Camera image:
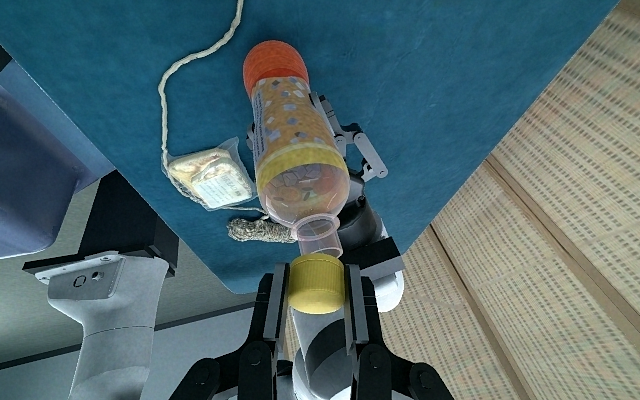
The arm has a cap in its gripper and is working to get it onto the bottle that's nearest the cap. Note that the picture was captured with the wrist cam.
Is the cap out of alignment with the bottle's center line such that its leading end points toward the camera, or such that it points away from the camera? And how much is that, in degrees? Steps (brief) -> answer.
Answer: If it were straight, the cap would be seen about 72° from end-on
It's seen about 59° from end-on
Its tail end leans 72 - 59 = 13° toward the camera, so its leading end points away from the camera
Final answer: away, 13°
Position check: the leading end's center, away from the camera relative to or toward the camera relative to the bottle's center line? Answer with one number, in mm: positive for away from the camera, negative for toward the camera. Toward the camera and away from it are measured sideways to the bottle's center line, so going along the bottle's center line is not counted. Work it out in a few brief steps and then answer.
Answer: Leading end at (317, 268), bottle at (323, 257)
Gap along the axis ≈ 6.7 mm
Pushed straight on, it lands at (314, 257)
Its miss has a component of 2.0 px toward the camera
Scale that way ≈ 0.59 px/mm
Offset = 2.0 / 0.59 = 3.4 mm
Final answer: -3.4
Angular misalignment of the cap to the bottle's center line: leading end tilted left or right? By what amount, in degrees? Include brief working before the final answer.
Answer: Leading end at (317, 268)
20 mm back along its center line: (316, 302)
If it were straight, that would be at (326, 304)
The difference has a component of 9.2 px left
At about 1.92 px/mm, that's 9.2 / 1.92 = 4.8 mm
Its tail end leans asin(4.8 / 20) = 14° that way, so its leading end points right
Final answer: right, 14°
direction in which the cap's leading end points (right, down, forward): [0.02, -0.69, 0.72]
